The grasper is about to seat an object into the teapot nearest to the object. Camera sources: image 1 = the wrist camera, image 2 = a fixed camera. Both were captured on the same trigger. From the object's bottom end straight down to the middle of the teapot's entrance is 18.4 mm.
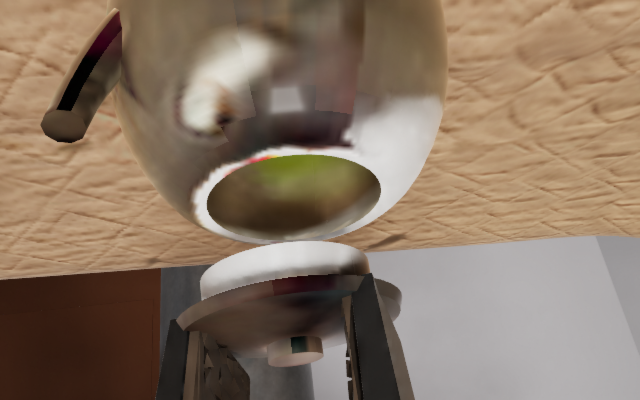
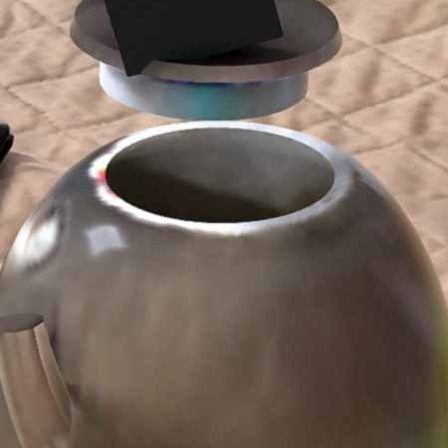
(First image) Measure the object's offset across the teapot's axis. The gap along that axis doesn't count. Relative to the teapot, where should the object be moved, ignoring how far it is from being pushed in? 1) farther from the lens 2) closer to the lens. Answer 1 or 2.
1
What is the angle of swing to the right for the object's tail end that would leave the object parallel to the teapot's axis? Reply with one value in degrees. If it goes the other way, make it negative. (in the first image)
-2
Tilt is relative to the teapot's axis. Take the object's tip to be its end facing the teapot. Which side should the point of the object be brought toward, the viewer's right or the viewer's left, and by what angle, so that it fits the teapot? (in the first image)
The viewer's right, 2°
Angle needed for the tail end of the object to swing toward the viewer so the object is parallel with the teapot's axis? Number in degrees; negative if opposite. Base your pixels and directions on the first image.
1
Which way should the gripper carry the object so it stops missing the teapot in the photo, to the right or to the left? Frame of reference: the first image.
It should carry it to the right.
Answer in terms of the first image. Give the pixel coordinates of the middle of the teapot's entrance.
(294, 202)
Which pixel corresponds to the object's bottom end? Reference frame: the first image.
(285, 276)
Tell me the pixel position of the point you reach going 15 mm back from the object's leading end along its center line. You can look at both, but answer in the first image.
(294, 347)
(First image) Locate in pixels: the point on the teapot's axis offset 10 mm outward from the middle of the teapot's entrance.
(299, 242)
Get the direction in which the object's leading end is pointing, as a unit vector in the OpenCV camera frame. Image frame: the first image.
[-0.15, -0.88, 0.45]
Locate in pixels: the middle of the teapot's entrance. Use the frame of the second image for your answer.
(220, 173)
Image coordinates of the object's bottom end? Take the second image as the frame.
(203, 81)
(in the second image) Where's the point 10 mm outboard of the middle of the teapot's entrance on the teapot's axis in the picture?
(220, 120)
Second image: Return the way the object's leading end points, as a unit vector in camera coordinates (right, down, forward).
[-0.05, 0.93, 0.37]
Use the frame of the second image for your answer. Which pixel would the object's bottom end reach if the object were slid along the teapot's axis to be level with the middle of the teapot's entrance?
(203, 181)
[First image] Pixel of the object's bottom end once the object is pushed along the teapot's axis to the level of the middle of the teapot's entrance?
(278, 199)
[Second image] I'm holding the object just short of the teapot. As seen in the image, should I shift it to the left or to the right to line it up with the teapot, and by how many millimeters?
To the right, 3 mm
